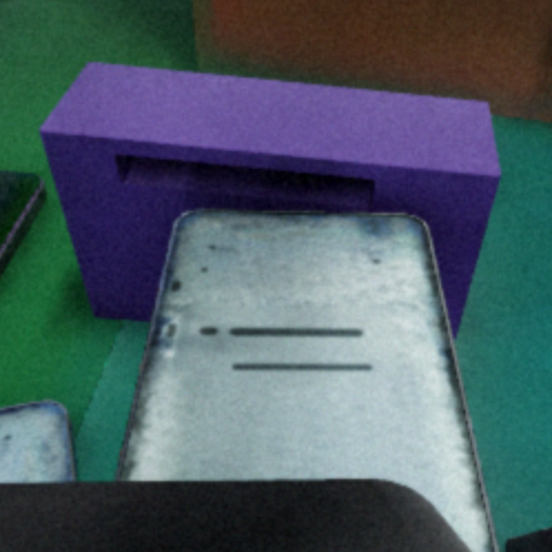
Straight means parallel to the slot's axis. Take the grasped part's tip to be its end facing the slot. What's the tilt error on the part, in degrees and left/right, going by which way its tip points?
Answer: 5° left
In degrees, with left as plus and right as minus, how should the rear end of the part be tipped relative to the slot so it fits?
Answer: +5°
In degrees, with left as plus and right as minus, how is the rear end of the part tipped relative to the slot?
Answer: -5°
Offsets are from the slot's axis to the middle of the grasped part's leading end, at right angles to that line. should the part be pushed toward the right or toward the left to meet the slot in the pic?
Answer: toward the left
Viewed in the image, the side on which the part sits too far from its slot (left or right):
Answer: Right
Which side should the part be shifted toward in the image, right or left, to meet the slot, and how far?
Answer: Left, 19.9 mm
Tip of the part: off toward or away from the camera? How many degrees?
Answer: Away, 2°
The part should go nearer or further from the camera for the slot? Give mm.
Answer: Nearer, 3.5 mm.
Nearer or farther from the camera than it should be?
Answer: farther
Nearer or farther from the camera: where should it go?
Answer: nearer
